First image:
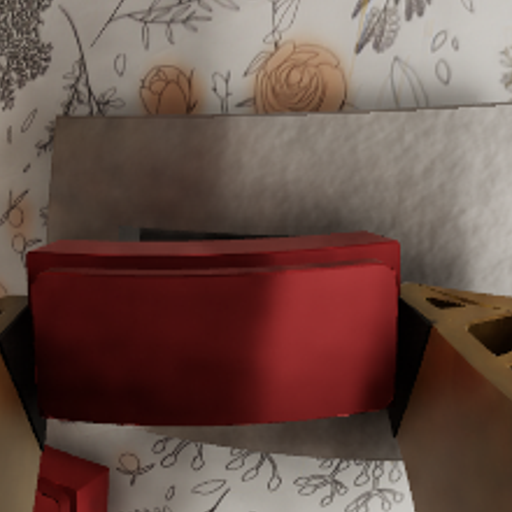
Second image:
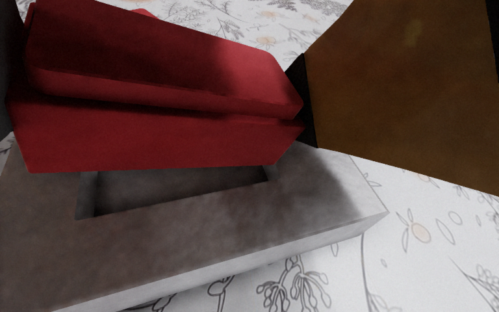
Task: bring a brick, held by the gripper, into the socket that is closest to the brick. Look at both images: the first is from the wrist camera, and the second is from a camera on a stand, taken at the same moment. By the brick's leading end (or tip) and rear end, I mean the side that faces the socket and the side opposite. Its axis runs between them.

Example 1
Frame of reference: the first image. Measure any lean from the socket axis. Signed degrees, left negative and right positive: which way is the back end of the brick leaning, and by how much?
+19°
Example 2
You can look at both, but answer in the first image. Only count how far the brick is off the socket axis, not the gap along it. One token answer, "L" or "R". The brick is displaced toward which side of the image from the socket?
L
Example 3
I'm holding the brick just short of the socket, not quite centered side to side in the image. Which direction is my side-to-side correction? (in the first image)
Rightward.
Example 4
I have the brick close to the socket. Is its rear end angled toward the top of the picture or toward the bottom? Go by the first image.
Bottom
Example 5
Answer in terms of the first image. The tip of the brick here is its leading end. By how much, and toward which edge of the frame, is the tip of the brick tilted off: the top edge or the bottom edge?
4° toward the top edge
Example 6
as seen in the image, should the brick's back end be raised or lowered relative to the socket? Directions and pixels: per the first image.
it should be raised.
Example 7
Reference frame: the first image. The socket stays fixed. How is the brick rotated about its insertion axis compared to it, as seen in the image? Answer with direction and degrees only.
counterclockwise 4 degrees
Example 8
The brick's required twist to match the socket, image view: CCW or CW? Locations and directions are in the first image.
CW
